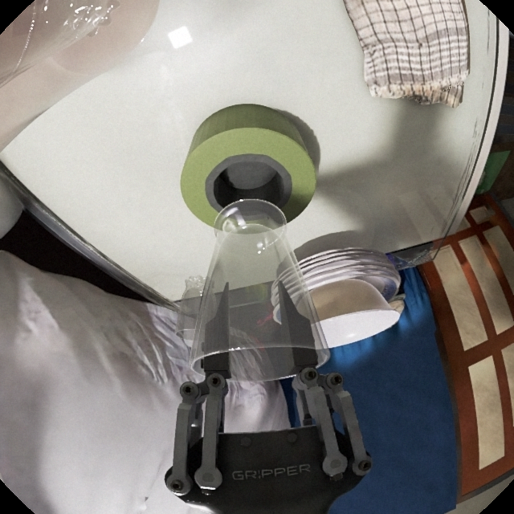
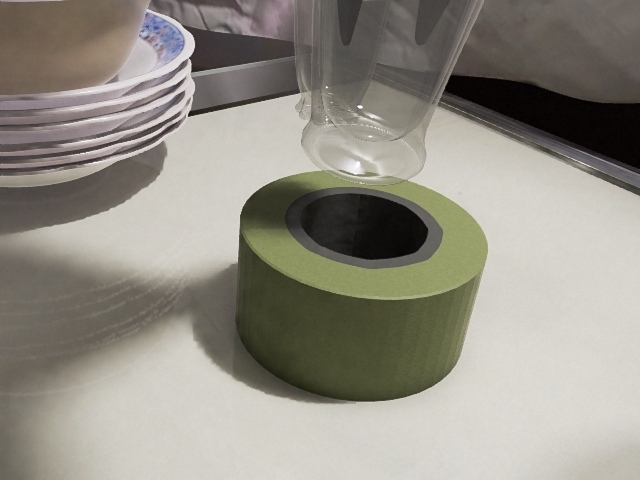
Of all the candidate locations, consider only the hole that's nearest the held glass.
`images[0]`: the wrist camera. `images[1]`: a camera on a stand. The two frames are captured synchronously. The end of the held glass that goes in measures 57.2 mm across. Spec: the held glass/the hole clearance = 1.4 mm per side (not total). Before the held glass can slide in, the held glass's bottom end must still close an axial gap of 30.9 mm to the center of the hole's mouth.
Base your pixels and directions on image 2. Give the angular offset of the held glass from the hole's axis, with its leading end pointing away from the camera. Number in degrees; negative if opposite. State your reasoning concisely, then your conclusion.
Leading end at x=362, y=153
50 mm back along its center line: x=384, y=48
If it were straight, that would be at x=378, y=43
The difference has a component of 3.3 px towards the camera
At about 0.67 px/mm, that's 3.3 / 0.67 = 4.9 mm
Its rear end leans asin(4.9 / 50) = 6° that way, so its leading end points away from the camera
=> +6
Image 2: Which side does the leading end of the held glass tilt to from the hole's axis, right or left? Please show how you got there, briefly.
Leading end at x=362, y=153
50 mm back along its center line: x=384, y=48
If it were straight, that would be at x=378, y=43
The difference has a component of 6.3 px right
At about 2.41 px/mm, that's 6.3 / 2.41 = 2.6 mm
Its rear end leans asin(2.6 / 50) = 3° that way, so its leading end points left
=> left
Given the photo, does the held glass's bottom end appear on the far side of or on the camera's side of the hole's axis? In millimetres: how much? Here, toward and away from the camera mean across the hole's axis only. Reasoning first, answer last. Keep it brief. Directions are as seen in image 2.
Image 2: leading end at x=362, y=153, hole at x=364, y=224
Image 1: leading end at x=250, y=227, hole at x=248, y=190
Let g be the gap along the axis, d the offset away from image 2's camera, and s the offset to the right in image 2
s ≈ -5.5 mm
In image 2 it looks 31.8 mm out along the axis: 0.87 g + 0.49 d = 31.8
In image 1 it looks -0.4 mm across the axis (right is positive): -0.51 d - 0.86 s = -0.4
Solving: g = 30.9 mm, d = 10.1 mm
=> far side, 10.1 mm
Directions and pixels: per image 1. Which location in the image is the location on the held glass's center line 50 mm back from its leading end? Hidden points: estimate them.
x=254, y=279
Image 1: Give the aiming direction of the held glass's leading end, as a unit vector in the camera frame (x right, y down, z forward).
[-0.07, -0.76, 0.65]
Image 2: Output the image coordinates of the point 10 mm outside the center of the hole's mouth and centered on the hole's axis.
x=367, y=205
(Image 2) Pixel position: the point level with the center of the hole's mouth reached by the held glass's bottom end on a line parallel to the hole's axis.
x=354, y=212
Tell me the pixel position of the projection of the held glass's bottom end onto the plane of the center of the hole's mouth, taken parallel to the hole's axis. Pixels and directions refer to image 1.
x=248, y=200
